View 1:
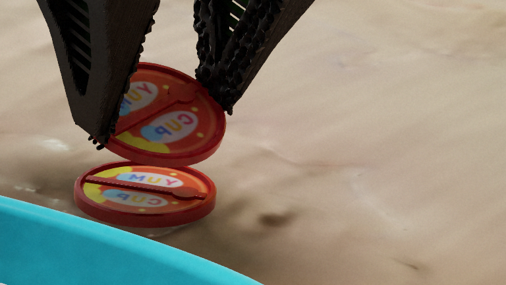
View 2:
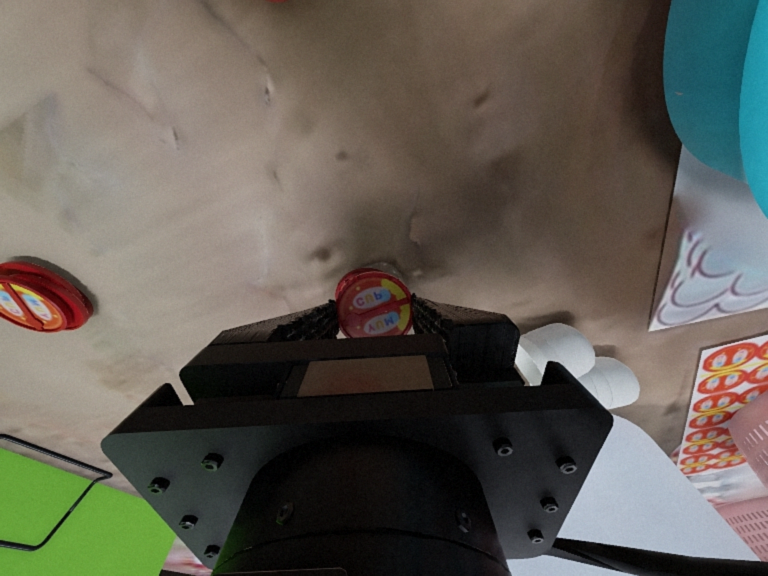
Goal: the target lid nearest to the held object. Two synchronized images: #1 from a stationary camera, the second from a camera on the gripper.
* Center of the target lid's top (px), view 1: [145, 185]
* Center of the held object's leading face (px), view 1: [151, 117]
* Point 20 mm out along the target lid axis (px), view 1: [147, 132]
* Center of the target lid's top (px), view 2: [367, 298]
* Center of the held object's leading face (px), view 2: [375, 310]
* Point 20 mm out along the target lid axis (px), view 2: [365, 315]
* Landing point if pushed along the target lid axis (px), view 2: [376, 283]
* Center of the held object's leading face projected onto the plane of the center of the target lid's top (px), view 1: [148, 203]
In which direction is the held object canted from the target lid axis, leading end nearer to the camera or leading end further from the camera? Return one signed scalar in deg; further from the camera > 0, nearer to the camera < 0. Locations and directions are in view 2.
21
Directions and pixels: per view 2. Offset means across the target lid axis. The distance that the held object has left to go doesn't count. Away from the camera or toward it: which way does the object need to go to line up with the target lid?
away
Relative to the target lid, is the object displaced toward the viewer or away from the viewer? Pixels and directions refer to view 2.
Toward the viewer
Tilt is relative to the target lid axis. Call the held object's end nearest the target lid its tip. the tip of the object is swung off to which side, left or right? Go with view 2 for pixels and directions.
right
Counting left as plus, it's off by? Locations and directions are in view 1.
-1.1 mm
